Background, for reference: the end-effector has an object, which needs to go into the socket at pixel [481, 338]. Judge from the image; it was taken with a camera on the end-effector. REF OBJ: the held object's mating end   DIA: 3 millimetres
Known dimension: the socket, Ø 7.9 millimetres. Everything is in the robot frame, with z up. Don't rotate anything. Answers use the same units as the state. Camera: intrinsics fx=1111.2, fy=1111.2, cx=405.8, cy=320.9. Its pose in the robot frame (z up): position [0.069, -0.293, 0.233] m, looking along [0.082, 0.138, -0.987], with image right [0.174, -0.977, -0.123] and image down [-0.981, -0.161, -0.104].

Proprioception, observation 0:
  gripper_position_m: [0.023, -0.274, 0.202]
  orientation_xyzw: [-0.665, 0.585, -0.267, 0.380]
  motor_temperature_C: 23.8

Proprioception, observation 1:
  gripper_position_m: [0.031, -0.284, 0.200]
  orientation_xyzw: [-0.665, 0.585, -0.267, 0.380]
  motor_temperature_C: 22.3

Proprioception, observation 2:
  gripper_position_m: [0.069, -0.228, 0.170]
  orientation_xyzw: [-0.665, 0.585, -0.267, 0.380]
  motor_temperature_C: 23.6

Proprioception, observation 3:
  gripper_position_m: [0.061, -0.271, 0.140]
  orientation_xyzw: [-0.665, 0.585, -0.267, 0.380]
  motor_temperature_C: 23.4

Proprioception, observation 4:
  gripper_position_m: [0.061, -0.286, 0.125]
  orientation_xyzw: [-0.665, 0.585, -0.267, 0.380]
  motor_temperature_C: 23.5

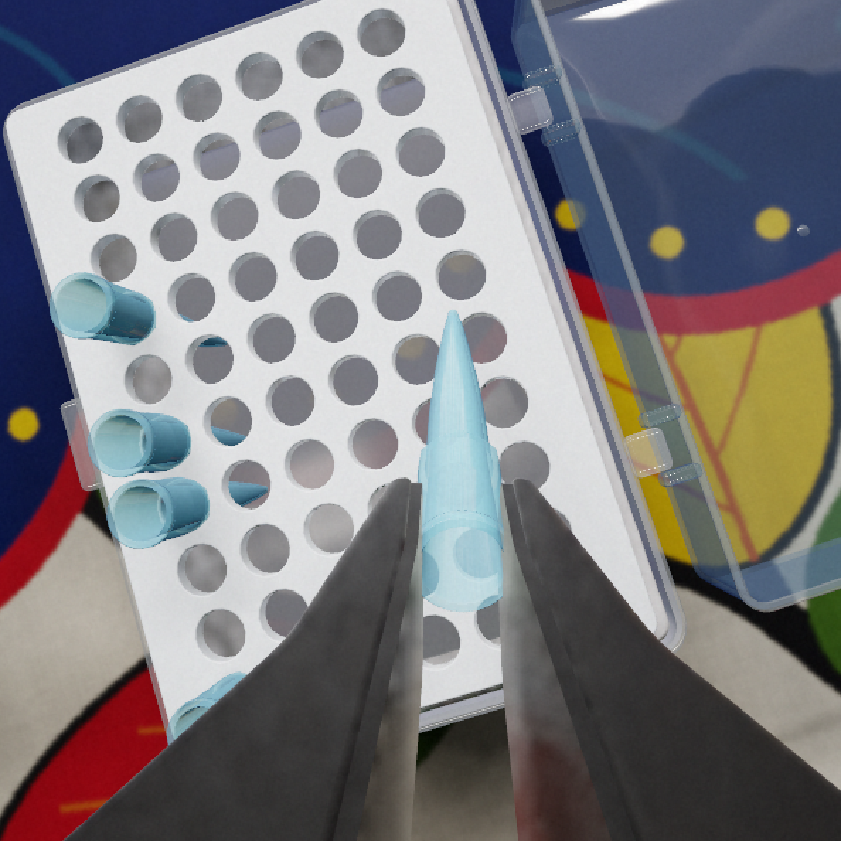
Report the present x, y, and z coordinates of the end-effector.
[0.061, -0.286, 0.125]

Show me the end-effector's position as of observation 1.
[0.031, -0.284, 0.200]
